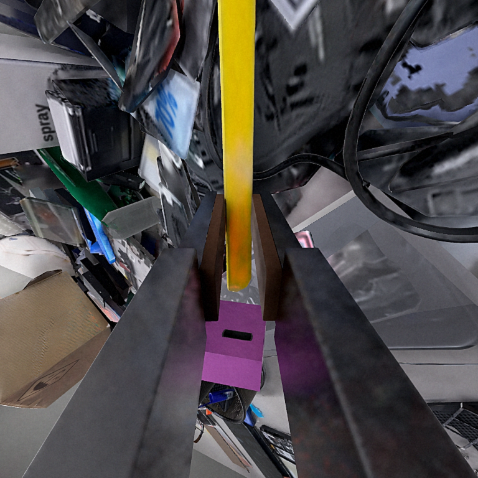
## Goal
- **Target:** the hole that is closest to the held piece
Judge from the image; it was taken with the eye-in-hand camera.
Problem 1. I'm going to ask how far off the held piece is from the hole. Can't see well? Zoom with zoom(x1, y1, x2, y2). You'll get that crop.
zoom(140, 200, 310, 370)
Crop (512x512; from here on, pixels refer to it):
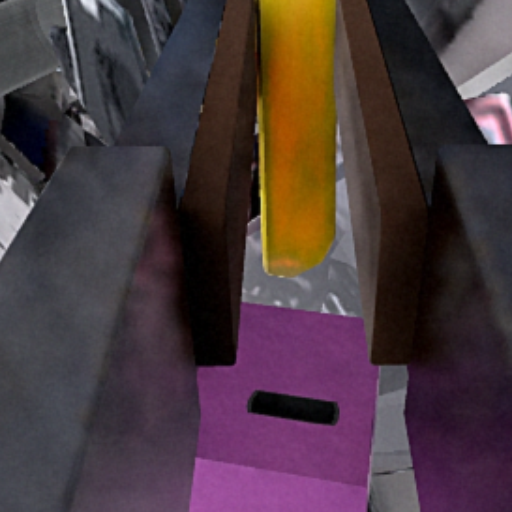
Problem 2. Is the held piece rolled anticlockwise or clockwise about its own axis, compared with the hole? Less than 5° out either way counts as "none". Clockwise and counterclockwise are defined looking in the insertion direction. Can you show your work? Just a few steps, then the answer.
Across its leading end, its midline runs from [275, 282] to [320, 268]
Matched to the hole, that would run from [274, 271] to [322, 278]
So it's rolled about 34° anticlockwise
Answer: Anticlockwise
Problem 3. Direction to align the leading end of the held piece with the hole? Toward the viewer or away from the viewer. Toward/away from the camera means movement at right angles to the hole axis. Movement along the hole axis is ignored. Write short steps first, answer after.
Leading end at [298, 275], hole at [293, 407]
Gap along the axis ≈ 28.6 mm
Pushed straight in, it lands at [301, 388]
Its miss has a component of 18.7 px away from the viewer
Scale that way ≈ 4.97 px/mm
Offset = 18.7 / 4.97 = 3.8 mm
Answer: Toward
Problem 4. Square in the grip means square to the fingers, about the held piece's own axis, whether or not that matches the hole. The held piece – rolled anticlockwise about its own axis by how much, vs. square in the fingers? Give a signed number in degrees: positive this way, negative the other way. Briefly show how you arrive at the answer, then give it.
Across its leading end, its midline runs from [275, 282] to [320, 268]
Square in the fingers, that would run from [273, 275] to [322, 274]
So it's rolled about 23° anticlockwise
Answer: 23
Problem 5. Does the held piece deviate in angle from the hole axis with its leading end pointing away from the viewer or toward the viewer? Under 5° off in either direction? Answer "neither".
neither
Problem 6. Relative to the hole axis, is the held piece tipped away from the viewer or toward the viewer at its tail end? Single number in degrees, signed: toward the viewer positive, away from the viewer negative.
-2
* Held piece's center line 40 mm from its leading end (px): [296, 42]
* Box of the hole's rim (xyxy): [250, 392, 334, 423]
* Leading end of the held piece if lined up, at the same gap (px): [288, 293]
